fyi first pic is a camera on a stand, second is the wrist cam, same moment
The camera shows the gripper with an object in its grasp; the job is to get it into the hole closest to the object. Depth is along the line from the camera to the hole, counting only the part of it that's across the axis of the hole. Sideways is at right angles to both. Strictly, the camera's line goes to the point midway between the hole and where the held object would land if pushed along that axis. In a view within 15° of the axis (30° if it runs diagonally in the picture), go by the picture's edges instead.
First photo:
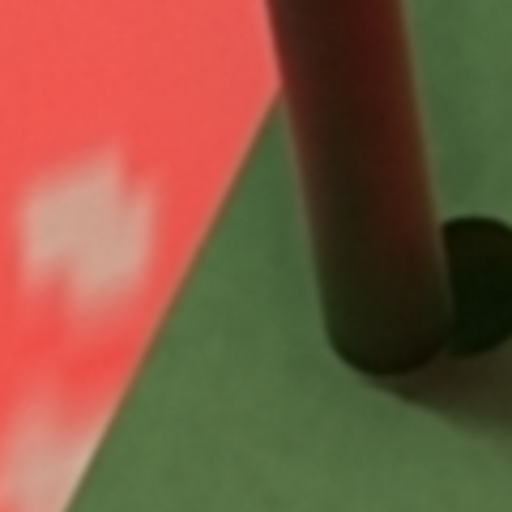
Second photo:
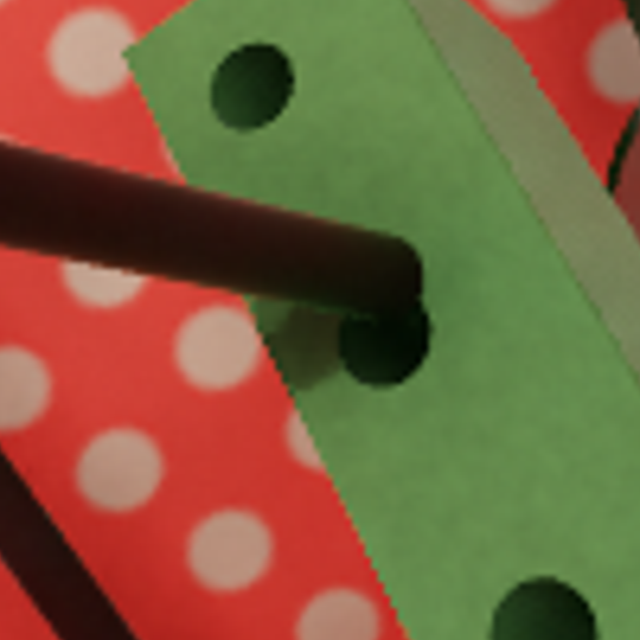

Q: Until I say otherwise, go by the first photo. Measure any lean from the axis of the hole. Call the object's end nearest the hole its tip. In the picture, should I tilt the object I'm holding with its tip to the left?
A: No
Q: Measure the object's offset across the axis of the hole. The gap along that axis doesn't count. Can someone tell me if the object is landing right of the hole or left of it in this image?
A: It's landing left of it.
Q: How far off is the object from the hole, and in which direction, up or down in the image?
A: 1.3 mm down
